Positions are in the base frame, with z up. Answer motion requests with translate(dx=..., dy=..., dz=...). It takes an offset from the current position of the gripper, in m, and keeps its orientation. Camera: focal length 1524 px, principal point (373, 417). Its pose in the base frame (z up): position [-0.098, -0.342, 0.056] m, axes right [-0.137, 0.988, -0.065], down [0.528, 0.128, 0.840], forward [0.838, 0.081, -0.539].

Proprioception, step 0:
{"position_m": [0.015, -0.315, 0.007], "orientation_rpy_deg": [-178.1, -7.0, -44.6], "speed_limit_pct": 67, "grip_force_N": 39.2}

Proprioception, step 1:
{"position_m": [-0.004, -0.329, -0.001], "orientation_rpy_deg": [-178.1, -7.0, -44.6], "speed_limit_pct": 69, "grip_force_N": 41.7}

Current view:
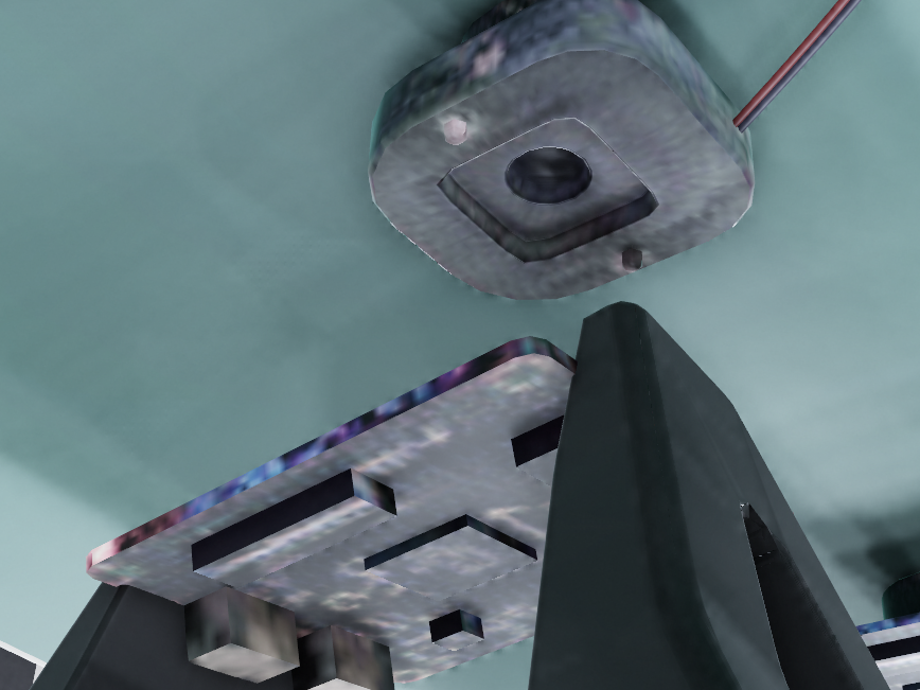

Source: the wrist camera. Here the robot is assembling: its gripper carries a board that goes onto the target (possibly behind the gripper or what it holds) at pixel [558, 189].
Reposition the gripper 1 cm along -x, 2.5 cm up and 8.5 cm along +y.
translate(dx=-0.010, dy=0.085, dz=0.025)
